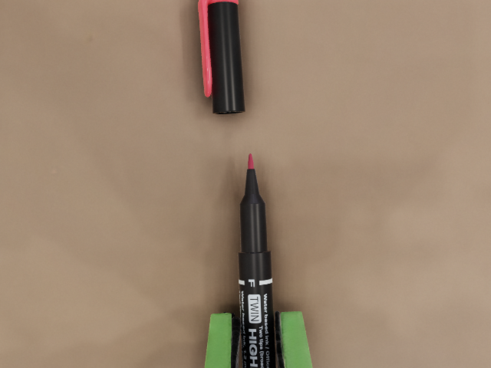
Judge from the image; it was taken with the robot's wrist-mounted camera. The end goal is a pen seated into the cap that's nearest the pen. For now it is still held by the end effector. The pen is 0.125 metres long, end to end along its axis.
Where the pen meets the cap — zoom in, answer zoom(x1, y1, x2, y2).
zoom(130, 80, 290, 240)
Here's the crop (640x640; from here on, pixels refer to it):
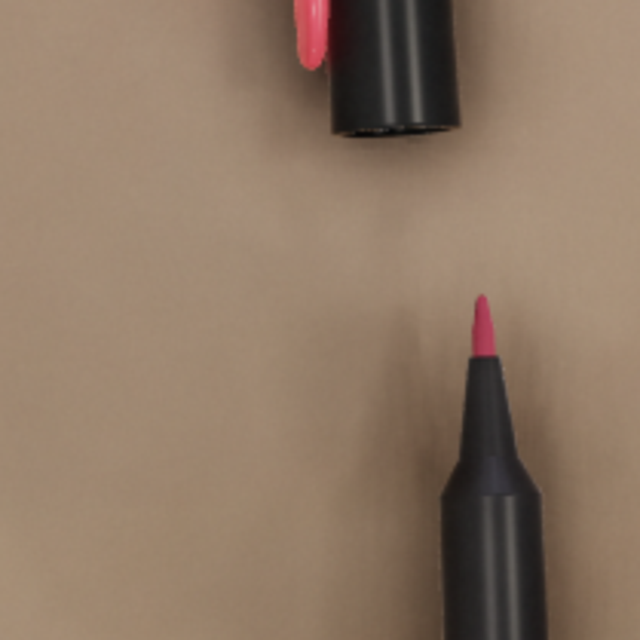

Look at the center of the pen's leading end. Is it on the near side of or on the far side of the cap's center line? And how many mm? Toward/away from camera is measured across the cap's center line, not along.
Can't tell exactly from this view: somewhere between 14.0 mm to the near side and 0.0 mm. A closer look or another angle would help.

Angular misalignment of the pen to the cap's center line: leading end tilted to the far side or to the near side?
Far side

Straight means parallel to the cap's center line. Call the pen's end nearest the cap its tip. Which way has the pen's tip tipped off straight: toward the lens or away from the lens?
Away from the lens, by 6°.
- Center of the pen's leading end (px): (481, 294)
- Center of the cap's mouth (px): (396, 132)
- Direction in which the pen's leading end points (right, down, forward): [-0.04, -1.00, 0.03]
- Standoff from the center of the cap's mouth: 13.6 mm
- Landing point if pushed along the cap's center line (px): (471, 125)
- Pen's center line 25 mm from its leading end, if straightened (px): (500, 599)
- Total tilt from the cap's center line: 6°
